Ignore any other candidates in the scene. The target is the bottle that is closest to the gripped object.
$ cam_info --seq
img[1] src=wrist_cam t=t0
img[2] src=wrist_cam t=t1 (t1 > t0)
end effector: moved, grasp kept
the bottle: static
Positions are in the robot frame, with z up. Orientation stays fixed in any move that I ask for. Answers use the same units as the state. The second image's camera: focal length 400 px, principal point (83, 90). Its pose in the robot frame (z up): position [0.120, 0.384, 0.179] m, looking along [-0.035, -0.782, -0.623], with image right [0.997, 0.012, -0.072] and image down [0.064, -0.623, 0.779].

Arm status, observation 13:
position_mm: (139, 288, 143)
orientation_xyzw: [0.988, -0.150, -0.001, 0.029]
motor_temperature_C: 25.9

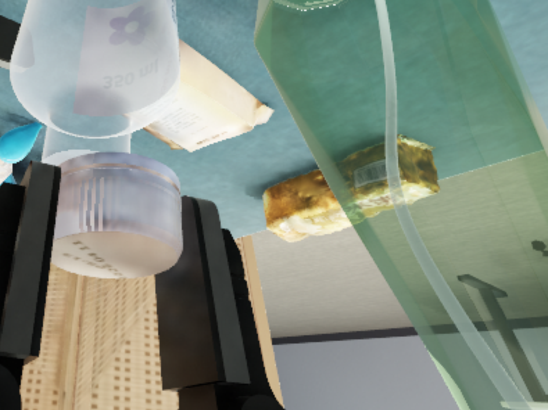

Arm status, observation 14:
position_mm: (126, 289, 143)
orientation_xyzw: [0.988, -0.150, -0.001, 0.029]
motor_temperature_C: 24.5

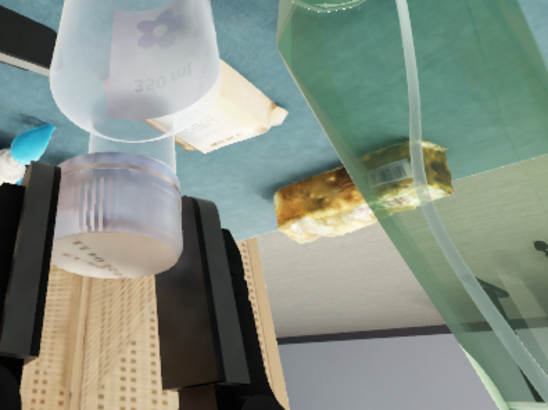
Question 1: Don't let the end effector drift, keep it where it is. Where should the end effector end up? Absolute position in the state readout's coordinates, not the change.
(126, 289, 143)
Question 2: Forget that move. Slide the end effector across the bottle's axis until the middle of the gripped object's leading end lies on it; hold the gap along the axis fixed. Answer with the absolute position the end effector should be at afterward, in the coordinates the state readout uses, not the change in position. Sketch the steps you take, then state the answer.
Now at (126, 289, 143)
Move by (5, -10, 0)
x: 126 + 5 = 131
y: 289 - 10 = 279
z: 143 + 0 = 143
Final answer: (131, 279, 143)
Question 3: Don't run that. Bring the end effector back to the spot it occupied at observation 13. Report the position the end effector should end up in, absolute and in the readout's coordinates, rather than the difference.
(139, 288, 143)
